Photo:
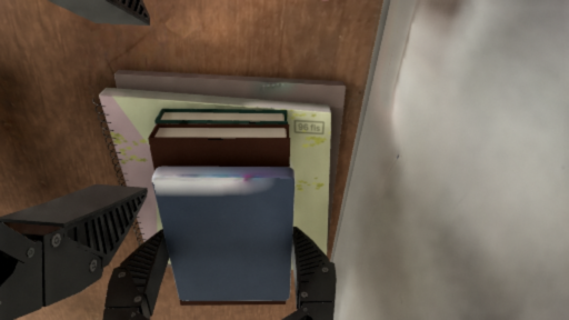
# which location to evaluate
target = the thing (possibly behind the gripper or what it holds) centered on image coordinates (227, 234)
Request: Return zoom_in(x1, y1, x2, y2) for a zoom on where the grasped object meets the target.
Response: zoom_in(40, 10, 350, 320)
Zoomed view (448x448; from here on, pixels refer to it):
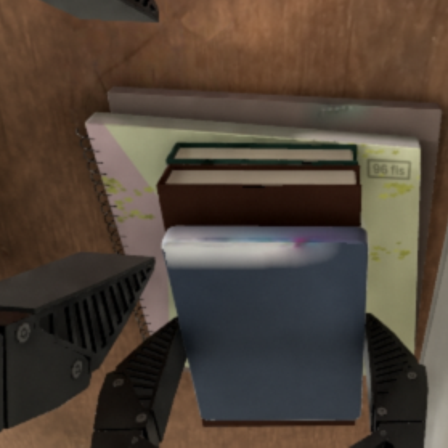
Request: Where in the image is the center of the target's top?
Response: (270, 324)
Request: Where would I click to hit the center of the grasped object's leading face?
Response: (276, 326)
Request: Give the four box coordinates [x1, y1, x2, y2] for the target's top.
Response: [154, 184, 362, 428]
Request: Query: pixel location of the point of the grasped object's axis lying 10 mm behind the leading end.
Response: (274, 339)
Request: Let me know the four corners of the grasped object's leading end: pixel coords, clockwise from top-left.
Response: (165, 224), (368, 225), (360, 404), (204, 404)
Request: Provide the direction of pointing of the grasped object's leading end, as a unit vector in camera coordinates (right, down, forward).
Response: [-0.02, -0.58, 0.81]
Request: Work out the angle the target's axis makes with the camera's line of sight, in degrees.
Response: 43 degrees
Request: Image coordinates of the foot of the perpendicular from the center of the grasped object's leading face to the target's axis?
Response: (269, 334)
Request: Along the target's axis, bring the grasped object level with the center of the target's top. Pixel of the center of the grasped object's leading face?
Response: (277, 315)
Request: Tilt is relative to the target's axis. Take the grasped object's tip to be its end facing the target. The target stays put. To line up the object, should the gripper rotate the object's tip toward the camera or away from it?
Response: Rotate the tip 4° away from the camera.
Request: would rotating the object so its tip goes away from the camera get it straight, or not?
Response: yes
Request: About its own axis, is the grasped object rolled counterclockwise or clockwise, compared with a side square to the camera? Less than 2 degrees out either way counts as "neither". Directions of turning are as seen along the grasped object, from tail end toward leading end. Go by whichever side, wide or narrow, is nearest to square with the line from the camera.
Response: Counterclockwise
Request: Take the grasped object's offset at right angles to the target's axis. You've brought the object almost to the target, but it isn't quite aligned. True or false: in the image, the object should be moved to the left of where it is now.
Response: True
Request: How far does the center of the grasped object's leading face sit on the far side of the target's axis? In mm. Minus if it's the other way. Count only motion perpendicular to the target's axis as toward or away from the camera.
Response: -7.5
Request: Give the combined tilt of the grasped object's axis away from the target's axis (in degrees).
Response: 4 degrees
